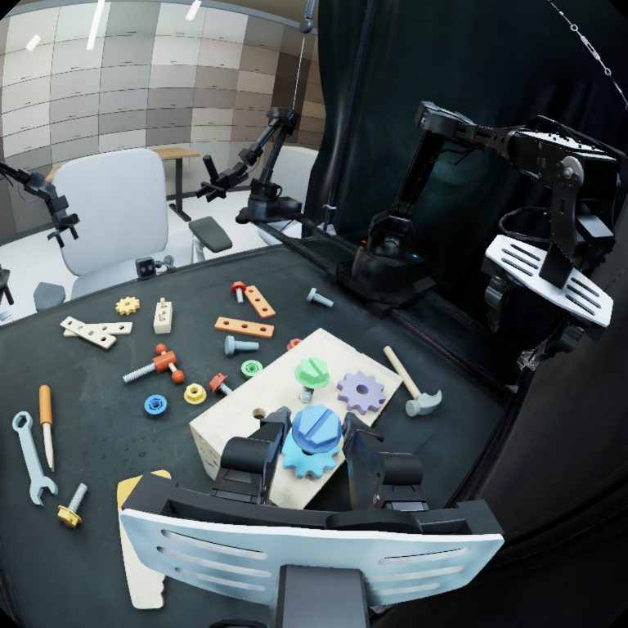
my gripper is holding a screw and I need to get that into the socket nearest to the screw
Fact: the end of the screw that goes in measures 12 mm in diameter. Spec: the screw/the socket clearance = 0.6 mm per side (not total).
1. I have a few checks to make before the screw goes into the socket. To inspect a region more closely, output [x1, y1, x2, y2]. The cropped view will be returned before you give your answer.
[260, 370, 360, 470]
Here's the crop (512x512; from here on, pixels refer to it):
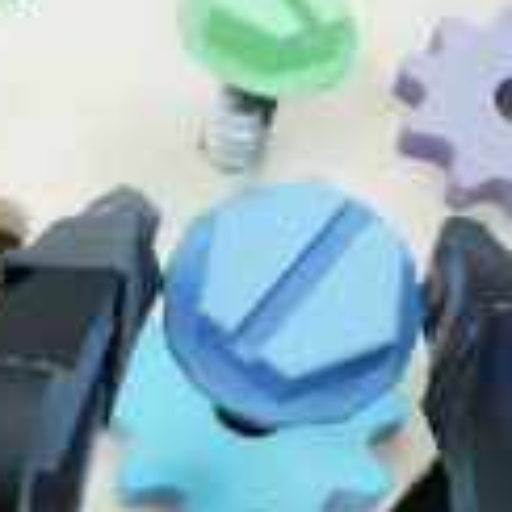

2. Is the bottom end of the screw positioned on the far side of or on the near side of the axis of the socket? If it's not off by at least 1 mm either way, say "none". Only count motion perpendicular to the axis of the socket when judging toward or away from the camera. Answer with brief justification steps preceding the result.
Lower end at [255, 393], socket at [251, 403]
Gap along the axis ≈ 19.0 mm
Pushed straight in, it lands at [237, 442]
Its miss has a component of 42.2 px to the near side
Scale that way ≈ 5.14 px/mm
Offset = 42.2 / 5.14 = 8.2 mm
Final answer: Near side

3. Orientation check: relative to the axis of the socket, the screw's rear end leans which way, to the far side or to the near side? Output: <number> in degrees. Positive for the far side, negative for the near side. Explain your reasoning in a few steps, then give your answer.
Lower end at [255, 393]
50 mm back along its center line: [298, 298]
If it were straight, that would be at [313, 222]
The difference has a component of 71.5 px to the near side
At about 6.35 px/mm, that's 71.5 / 6.35 = 11.3 mm
Its rear end leans asin(11.3 / 50) = 13° that way, so its lower end points to the far side
Final answer: -13

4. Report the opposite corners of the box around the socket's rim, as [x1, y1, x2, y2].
[212, 369, 290, 437]

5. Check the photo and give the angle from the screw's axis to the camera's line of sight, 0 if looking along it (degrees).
16 degrees

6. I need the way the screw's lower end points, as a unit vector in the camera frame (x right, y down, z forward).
[-0.12, 0.64, 0.76]

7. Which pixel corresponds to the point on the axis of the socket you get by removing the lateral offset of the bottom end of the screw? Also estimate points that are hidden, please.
[269, 351]
